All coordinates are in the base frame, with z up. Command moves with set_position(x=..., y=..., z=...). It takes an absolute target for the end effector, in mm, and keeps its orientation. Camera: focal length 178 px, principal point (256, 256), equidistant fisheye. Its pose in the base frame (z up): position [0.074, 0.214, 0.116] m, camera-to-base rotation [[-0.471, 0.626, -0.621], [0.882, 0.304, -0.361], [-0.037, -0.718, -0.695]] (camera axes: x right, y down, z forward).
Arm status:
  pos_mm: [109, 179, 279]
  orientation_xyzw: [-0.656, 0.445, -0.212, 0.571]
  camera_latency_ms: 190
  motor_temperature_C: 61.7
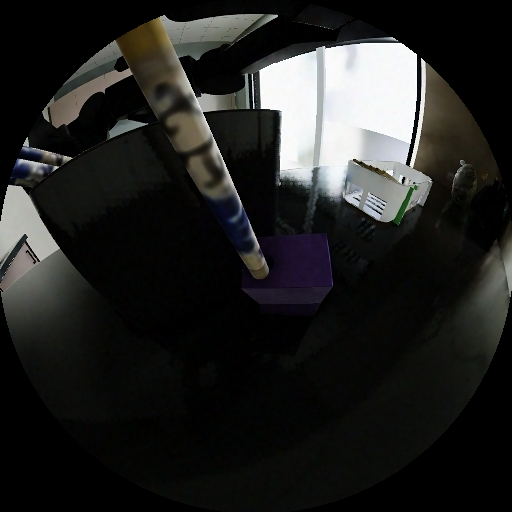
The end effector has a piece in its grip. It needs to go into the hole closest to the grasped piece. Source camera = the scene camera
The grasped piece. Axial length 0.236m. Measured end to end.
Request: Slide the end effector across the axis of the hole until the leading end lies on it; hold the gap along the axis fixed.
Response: set_position(x=104, y=178, z=281)
